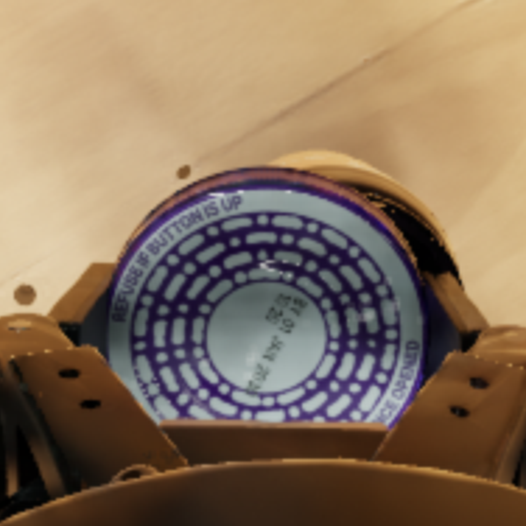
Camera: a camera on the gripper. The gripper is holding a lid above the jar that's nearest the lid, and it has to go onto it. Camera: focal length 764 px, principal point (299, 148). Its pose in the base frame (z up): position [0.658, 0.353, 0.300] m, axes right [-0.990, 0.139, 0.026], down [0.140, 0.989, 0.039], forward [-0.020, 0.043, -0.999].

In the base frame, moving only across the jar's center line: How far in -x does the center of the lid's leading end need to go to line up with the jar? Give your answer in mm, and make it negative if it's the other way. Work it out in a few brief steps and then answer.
Move right ≈ 16.2 mm, along [-0.99, 0.14, 0.00]
Move down in the image ≈ 5.6 mm, along [0.14, 0.99, 0.00]
x: 16.2 × -0.99 + 5.6 × 0.14 = -15.3 mm
So: 15.3

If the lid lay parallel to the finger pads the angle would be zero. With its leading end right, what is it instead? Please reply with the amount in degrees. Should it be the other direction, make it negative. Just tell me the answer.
1

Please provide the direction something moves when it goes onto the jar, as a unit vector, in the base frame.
[0.00, 0.00, -1.00]

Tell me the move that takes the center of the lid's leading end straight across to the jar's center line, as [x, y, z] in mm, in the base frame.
[-15.3, 7.8, 0.0]

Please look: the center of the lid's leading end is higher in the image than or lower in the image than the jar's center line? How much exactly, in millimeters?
higher, 5.6 mm

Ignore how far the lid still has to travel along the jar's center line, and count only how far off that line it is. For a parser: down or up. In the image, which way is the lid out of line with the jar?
up

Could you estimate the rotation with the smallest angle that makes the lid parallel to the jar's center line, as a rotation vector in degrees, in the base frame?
[10, -1, 0]

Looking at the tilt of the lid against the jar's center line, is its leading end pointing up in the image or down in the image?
up

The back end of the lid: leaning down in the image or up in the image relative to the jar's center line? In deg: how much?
down, 10 deg

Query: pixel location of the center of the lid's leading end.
(266, 320)

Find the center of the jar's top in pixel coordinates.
(339, 331)

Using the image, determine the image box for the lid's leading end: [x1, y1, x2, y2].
[106, 165, 425, 462]

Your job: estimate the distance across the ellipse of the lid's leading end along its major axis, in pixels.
320 px

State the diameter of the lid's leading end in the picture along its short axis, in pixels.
296 px

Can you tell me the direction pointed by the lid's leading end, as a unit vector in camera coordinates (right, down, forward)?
[-0.04, -0.21, 0.98]

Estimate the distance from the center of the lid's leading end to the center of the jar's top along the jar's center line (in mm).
11.3 mm

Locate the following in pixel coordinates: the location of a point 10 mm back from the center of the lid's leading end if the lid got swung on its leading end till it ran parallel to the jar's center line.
(266, 334)

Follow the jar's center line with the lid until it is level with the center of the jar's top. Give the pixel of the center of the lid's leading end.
(267, 307)

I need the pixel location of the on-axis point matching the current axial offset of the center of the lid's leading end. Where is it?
(344, 346)
